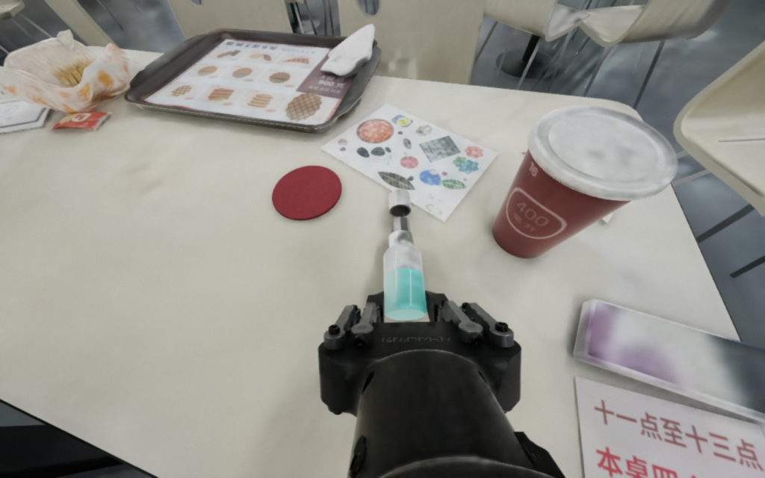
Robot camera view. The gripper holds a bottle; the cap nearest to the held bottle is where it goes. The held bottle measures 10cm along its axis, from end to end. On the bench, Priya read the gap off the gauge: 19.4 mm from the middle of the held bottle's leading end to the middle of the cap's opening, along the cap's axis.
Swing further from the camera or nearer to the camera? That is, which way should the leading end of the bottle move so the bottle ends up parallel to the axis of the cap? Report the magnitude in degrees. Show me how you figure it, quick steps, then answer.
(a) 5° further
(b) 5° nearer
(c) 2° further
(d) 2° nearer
If it were straight, the bottle would be seen about 57° from end-on
It's seen about 52° from end-on
Its back end leans 57 - 52 = 5° nearer to the camera, so its leading end points further from the camera
So: b
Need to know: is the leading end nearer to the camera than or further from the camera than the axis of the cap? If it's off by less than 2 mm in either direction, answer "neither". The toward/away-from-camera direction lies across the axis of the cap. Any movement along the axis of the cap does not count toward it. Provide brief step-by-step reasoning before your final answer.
Leading end at [400, 222], cap at [400, 211]
Gap along the axis ≈ 19.4 mm
Pushed straight in, it lands at [399, 207]
Its miss has a component of 3.5 px nearer to the camera
Scale that way ≈ 0.53 px/mm
Offset = 3.5 / 0.53 = 6.6 mm
So: Nearer
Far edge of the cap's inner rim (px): [400, 216]
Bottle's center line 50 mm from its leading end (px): [402, 263]
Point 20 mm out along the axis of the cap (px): [401, 225]
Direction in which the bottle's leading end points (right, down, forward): [-0.01, -0.83, 0.56]
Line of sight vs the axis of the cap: 54°
